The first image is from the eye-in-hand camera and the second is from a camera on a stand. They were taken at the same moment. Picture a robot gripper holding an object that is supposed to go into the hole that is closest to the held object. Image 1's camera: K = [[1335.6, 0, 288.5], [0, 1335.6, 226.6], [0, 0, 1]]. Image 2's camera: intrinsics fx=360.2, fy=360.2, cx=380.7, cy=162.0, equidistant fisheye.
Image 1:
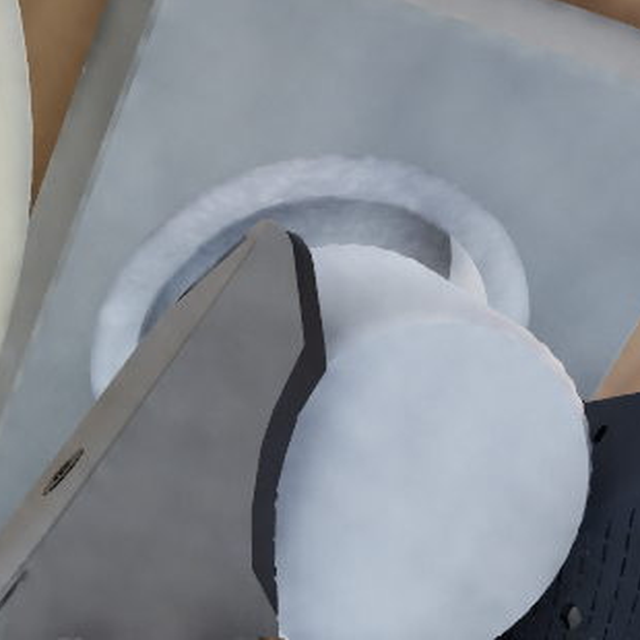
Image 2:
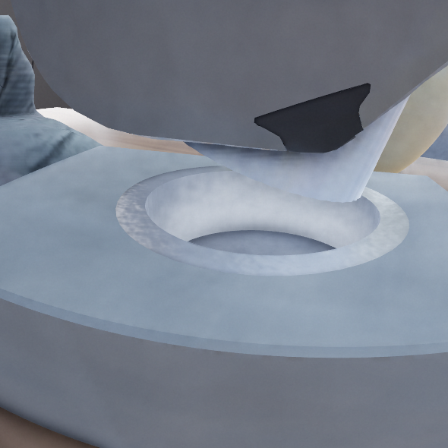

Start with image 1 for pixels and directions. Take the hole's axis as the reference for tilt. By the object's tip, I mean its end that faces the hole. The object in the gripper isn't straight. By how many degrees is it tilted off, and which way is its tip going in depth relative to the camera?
14°, tip away from the camera
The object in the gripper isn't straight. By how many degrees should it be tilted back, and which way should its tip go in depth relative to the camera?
14°, tip toward the camera
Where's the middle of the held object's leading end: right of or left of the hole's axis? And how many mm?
0.4 mm left
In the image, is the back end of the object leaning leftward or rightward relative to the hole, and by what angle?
Rightward, 12°
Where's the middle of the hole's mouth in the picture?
(315, 352)
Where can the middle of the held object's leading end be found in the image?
(332, 409)
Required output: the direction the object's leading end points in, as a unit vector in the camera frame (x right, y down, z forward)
[-0.31, -0.23, 0.92]
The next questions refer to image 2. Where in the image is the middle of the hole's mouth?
(263, 200)
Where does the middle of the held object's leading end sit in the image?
(261, 147)
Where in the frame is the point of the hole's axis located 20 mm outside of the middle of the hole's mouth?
(272, 82)
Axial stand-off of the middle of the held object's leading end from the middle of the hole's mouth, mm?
9.3 mm
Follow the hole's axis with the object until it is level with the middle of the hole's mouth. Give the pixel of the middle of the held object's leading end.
(258, 200)
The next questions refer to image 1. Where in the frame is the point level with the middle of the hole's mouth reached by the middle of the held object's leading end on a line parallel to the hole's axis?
(313, 358)
